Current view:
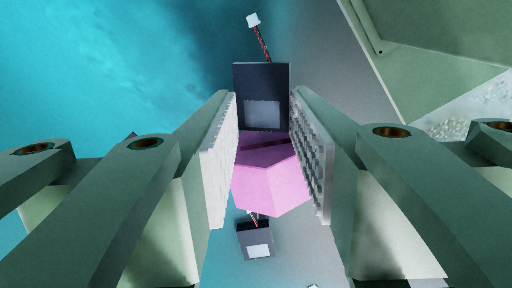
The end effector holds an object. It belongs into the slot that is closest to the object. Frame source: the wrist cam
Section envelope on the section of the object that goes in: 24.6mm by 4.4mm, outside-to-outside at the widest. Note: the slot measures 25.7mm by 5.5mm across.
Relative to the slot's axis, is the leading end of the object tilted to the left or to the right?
left
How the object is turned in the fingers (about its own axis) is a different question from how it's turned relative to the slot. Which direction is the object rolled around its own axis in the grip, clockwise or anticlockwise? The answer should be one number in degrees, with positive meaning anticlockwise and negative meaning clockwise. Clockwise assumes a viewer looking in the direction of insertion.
-15
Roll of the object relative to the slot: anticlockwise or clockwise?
clockwise
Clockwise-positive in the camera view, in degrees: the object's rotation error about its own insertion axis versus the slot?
14°
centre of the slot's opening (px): (265, 144)
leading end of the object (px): (263, 129)
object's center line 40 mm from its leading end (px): (259, 38)
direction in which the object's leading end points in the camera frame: [0.05, 0.90, 0.43]
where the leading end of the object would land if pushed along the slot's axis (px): (266, 144)
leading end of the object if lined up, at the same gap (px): (262, 130)
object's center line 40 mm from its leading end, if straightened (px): (245, 40)
